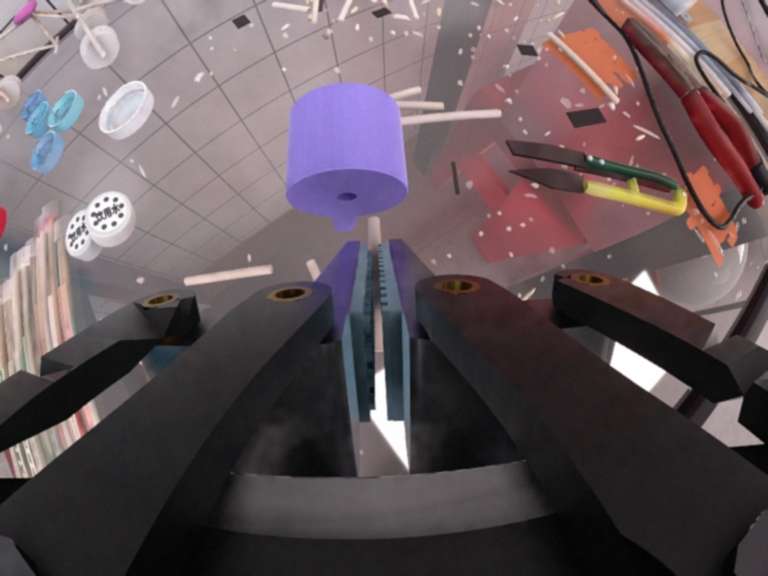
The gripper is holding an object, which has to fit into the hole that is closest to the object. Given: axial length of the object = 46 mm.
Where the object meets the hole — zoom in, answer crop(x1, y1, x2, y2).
crop(290, 150, 460, 320)
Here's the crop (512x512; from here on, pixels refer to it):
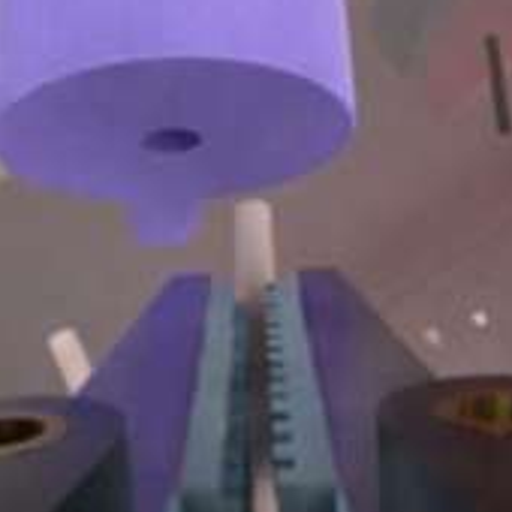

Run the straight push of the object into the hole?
Not yet. Move the object 0.9 cm to the left and 0.3 cm toward the viewer. Then push it straight in.

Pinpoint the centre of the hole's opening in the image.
[171, 141]

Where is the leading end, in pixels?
[252, 203]

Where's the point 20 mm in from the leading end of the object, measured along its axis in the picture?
[259, 372]

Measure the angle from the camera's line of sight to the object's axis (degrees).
69.1

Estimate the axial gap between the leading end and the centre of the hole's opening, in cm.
0.7

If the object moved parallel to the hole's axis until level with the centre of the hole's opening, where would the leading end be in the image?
[248, 146]

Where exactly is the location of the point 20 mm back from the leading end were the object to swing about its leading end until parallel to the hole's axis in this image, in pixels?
[262, 372]

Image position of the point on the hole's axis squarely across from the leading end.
[174, 199]
